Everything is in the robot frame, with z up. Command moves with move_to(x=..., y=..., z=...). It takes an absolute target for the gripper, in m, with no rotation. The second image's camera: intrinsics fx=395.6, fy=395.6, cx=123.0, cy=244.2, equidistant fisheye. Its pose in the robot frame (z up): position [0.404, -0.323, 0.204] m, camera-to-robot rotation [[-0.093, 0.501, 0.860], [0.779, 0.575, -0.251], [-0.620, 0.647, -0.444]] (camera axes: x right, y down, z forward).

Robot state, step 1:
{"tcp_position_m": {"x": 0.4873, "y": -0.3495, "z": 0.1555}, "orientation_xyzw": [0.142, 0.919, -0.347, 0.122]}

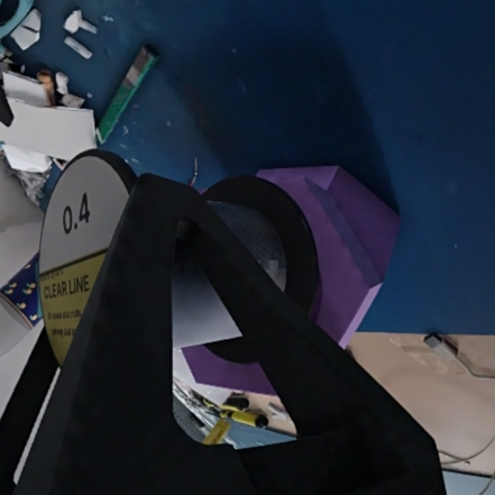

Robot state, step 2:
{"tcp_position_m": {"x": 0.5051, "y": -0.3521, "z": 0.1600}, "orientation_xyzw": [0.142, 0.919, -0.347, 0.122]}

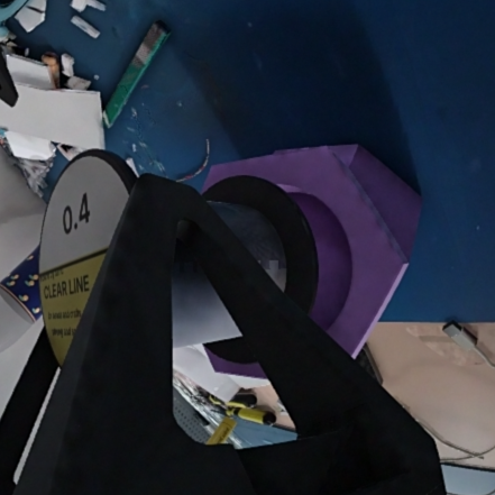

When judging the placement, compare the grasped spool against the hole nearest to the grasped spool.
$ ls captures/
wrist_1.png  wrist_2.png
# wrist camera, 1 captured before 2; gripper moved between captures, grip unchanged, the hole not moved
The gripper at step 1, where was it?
{"x": 0.4873, "y": -0.3495, "z": 0.1555}
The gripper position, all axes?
{"x": 0.5051, "y": -0.3521, "z": 0.1600}
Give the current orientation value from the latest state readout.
[0.142, 0.919, -0.347, 0.122]
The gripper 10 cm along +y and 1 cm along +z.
move_to(x=0.5051, y=-0.2521, z=0.1700)
